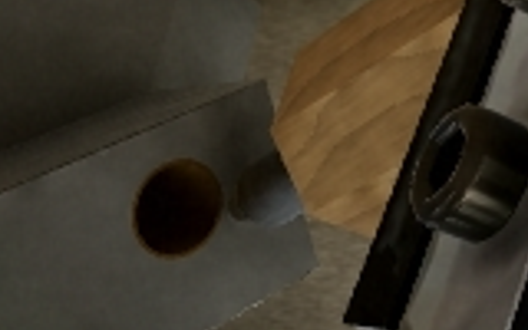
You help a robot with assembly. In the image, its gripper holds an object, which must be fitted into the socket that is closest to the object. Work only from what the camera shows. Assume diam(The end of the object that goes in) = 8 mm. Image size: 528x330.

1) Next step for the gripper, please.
Swing the object's tail end 14° down in the image and 7° away from the camera, pivoting on its leading end. Move the object 7.0 mm toward the camera. Then slide it straight in.
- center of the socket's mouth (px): [178, 208]
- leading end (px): [244, 205]
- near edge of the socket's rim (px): [136, 209]
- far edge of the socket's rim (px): [218, 207]
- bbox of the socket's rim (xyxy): [135, 163, 219, 254]
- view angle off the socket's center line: 29°
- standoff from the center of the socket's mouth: 2.4 mm
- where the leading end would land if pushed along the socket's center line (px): [234, 205]
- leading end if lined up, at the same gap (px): [189, 208]
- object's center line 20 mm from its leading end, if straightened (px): [345, 203]
